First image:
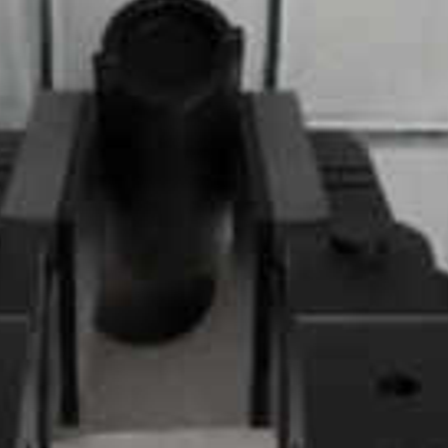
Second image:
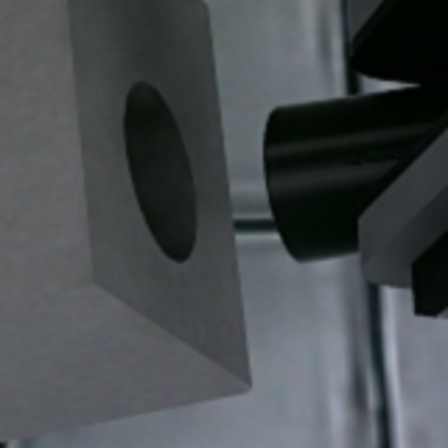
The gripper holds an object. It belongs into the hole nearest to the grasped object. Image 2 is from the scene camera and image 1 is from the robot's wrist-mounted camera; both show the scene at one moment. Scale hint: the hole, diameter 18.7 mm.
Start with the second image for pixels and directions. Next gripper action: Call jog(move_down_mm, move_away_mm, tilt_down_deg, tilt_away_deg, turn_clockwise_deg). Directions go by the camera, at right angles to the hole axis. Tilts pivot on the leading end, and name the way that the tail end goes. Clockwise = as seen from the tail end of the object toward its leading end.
jog(-4.2, -0.1, -4, 1, 0)
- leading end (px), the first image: (168, 227)
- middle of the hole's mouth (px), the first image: (145, 280)
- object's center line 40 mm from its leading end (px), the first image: (169, 55)
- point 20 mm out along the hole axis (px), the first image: (132, 216)
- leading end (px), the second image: (289, 185)
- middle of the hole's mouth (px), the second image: (161, 171)
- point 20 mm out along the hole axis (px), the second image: (349, 126)
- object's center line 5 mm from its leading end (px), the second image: (337, 177)
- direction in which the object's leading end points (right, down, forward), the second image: [-0.91, 0.17, 0.38]
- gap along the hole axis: 12.6 mm
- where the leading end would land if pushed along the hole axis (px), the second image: (171, 212)
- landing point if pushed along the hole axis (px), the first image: (174, 266)
